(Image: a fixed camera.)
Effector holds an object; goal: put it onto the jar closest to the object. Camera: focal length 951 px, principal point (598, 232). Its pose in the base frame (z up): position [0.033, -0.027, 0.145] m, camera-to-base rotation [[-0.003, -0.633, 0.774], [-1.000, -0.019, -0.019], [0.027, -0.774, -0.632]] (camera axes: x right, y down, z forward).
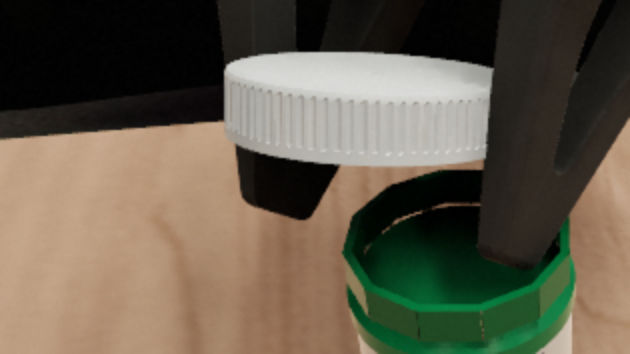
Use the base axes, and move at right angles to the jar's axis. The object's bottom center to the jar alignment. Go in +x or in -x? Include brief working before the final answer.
Move right ≈ 10.8 mm, along [0.21, -0.98, 0.00]
Move away from the camera ≈ -5.7 mm, along [0.98, 0.21, 0.00]
x: 10.8 × 0.21 + -5.7 × 0.98 = -3.3 mm
Final answer: -x
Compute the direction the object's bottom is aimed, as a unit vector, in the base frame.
[-0.38, 0.05, -0.92]
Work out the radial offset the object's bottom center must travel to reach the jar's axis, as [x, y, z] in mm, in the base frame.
[-3.3, -11.7, 0.0]
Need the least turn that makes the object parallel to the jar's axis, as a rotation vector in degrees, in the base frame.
[-3, -22, 0]
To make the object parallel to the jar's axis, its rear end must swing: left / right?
left
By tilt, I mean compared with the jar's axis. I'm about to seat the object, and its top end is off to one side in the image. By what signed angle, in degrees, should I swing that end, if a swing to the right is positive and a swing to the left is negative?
-8°
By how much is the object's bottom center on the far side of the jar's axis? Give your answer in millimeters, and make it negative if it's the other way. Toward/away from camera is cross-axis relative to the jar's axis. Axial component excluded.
5.7
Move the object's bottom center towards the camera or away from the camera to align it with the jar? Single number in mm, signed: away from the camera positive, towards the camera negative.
-5.7
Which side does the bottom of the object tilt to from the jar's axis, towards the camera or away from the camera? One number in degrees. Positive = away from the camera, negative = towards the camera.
-21
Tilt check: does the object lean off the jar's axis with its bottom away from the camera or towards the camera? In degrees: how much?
21 deg towards
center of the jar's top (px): (459, 233)
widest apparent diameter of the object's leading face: 290 px
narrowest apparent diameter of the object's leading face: 57 px
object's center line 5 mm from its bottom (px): (375, 99)
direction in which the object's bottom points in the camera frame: [-0.08, 0.95, 0.29]
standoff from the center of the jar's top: 16.0 mm
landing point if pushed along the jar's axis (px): (387, 219)
